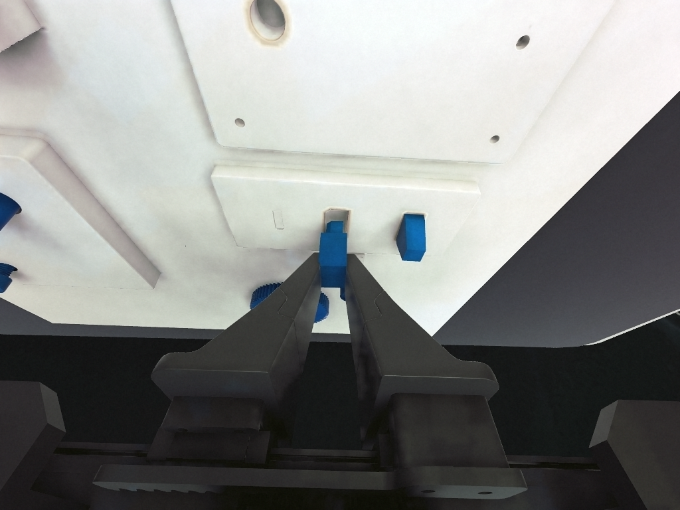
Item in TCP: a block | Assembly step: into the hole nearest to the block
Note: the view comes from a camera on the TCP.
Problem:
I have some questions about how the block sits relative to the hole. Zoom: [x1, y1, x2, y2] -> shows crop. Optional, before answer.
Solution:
[270, 180, 400, 310]
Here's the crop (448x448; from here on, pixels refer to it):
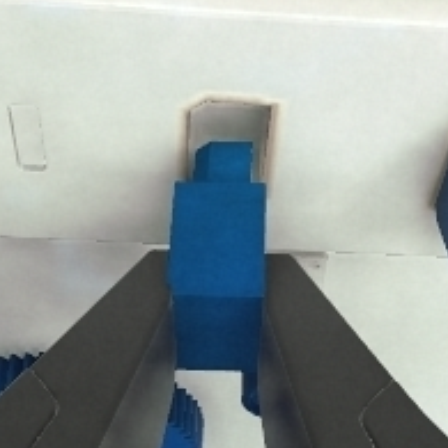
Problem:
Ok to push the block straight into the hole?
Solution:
No. Tilt the block's tail end 2° nearer to the camera, pivoting on its leading end. Turn it 3° clockwise, as seen from its tail end. Shift the block 3 mm nearer to the camera. Then slide it straight in.
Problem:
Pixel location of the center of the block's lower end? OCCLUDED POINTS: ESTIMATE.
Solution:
[224, 177]
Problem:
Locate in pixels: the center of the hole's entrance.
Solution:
[226, 151]
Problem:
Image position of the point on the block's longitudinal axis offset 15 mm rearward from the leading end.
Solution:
[220, 265]
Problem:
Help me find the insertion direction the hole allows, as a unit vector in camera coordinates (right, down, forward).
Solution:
[0.01, -0.82, 0.57]
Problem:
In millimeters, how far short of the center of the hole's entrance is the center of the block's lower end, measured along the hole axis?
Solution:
3 mm
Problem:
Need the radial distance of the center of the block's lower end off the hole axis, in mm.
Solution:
3
